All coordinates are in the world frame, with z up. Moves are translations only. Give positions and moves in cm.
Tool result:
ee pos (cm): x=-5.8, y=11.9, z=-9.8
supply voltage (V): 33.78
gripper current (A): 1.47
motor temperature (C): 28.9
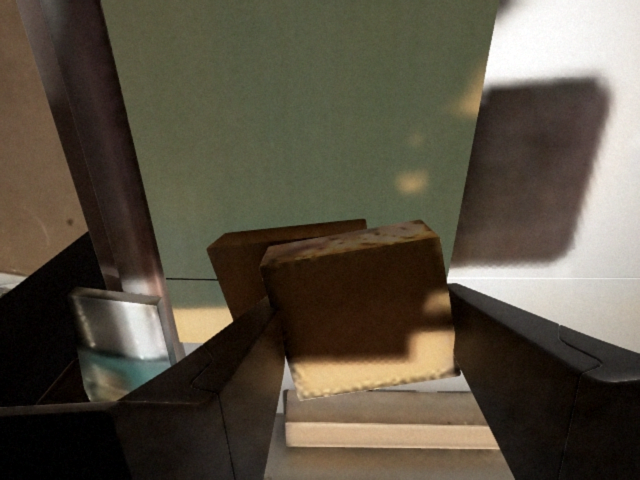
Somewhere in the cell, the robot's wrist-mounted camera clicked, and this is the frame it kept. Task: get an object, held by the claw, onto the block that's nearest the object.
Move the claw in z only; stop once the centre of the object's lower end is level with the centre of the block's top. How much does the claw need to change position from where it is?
x=0.0, y=0.0, z=-0.3
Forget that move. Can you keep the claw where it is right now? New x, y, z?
x=-5.8, y=11.9, z=-9.8
